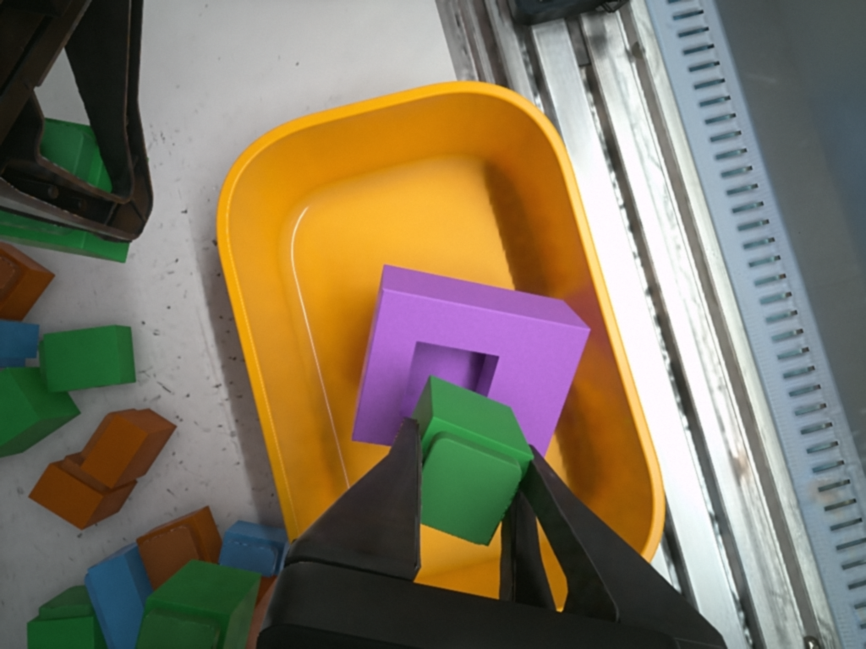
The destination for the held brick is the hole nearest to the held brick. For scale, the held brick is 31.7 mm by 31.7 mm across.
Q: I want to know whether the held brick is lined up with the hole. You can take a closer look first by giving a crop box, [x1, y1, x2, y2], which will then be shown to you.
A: [270, 240, 600, 570]
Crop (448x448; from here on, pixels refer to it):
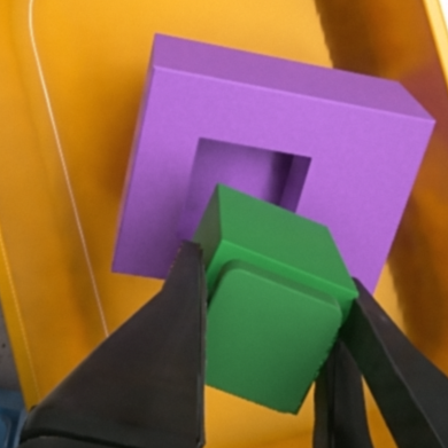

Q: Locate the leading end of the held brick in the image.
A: (248, 256)

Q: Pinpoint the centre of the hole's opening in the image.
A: (242, 198)

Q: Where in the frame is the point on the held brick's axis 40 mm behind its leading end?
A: (261, 335)

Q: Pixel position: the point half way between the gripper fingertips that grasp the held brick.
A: (260, 277)

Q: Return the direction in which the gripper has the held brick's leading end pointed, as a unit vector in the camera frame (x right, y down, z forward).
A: [-0.03, -0.22, 0.98]

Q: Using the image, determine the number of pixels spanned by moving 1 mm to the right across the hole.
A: 3.4

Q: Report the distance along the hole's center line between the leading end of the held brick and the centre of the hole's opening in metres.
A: 0.027 m

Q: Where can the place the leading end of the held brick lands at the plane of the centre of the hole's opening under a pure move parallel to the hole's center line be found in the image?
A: (239, 207)

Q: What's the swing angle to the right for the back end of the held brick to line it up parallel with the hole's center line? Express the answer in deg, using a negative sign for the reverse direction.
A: 1

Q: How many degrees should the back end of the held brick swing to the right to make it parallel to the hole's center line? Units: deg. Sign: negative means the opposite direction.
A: 1

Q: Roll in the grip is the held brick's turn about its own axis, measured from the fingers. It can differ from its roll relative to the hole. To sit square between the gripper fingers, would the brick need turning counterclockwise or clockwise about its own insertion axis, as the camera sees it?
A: Counterclockwise

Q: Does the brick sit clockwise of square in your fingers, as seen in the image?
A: Yes

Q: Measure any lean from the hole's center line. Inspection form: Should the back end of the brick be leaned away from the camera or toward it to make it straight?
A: The back end should be leaned 9° away from the camera.

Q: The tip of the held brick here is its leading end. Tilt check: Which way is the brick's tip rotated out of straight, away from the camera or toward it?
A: The tip is rotated 9° away from the camera.

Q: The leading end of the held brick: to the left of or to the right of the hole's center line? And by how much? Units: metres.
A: left, 0.002 m

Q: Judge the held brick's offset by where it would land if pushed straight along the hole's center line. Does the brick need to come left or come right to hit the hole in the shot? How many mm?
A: Right, 2 mm

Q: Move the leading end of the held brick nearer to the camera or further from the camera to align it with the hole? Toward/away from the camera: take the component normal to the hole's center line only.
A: nearer

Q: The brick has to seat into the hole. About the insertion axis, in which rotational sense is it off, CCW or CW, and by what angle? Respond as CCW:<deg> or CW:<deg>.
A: CW:11

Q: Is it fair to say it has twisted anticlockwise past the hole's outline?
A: No
